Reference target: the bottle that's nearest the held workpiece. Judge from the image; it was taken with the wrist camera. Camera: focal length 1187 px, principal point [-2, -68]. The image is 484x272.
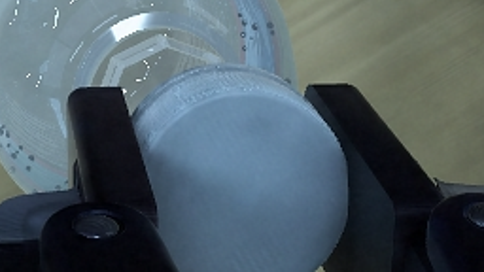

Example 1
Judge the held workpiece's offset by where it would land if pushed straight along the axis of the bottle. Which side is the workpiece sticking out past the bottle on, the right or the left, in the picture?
right
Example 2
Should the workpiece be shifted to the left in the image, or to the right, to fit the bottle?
It should be shifted to the left.
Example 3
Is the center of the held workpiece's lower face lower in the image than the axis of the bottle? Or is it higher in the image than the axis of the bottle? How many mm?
Lower, 2.5 mm
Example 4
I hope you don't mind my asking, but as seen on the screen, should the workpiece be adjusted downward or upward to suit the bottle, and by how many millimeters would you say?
Upward, 2.5 mm
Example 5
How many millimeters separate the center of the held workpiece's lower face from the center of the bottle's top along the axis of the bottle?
Unclear from nearly end-on: roughly 31 to 52 mm. A look from the side would settle it.
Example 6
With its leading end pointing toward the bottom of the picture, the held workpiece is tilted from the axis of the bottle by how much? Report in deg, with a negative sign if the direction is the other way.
-4
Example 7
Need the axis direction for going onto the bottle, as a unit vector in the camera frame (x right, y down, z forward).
[-0.01, 0.00, 1.00]
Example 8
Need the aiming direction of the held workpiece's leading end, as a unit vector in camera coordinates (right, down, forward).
[-0.01, -0.07, 1.00]
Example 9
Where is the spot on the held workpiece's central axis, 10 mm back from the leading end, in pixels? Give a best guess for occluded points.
[239, 191]
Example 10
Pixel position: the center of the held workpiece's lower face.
[222, 169]
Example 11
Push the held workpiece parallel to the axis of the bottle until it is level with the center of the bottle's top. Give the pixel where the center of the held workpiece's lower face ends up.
[180, 126]
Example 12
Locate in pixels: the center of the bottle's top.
[170, 110]
